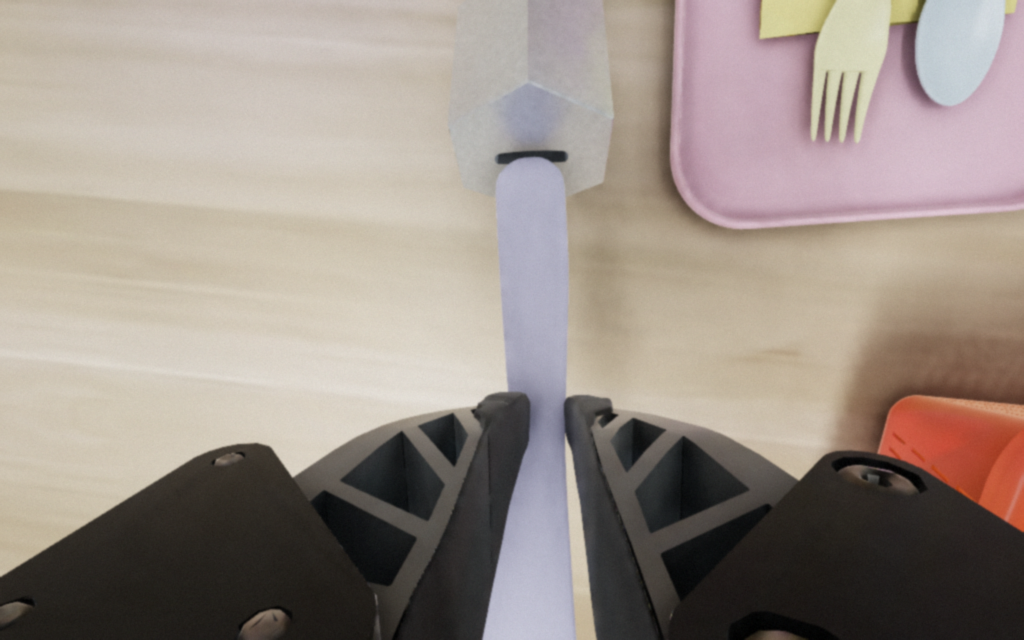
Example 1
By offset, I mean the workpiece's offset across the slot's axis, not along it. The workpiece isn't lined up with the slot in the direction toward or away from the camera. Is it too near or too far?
Too near
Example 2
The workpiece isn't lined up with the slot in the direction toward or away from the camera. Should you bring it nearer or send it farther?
Farther
